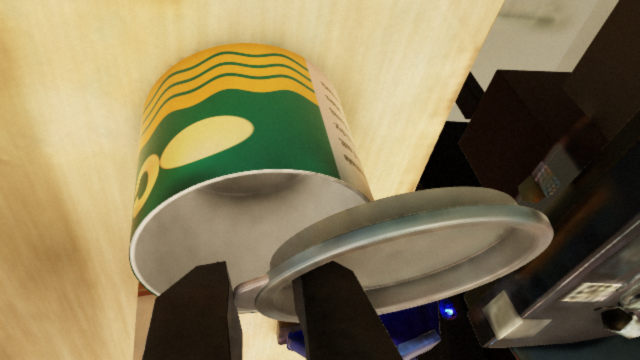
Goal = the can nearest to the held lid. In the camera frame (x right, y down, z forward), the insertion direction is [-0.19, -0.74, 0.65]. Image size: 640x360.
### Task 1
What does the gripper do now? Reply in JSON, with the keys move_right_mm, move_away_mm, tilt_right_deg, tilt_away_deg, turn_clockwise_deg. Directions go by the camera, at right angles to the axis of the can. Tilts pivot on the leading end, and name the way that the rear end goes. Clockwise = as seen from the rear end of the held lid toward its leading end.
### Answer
{"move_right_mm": -31.9, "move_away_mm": 7.0, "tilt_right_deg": 1, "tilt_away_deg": -13, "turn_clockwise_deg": 0}
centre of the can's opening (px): [261, 254]
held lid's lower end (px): [391, 245]
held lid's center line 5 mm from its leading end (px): [397, 265]
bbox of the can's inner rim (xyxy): [135, 173, 376, 311]
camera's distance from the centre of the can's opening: 12.3 cm
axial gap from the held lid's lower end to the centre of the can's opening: 10.7 mm
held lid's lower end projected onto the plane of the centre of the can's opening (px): [379, 210]
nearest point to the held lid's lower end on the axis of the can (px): [266, 290]
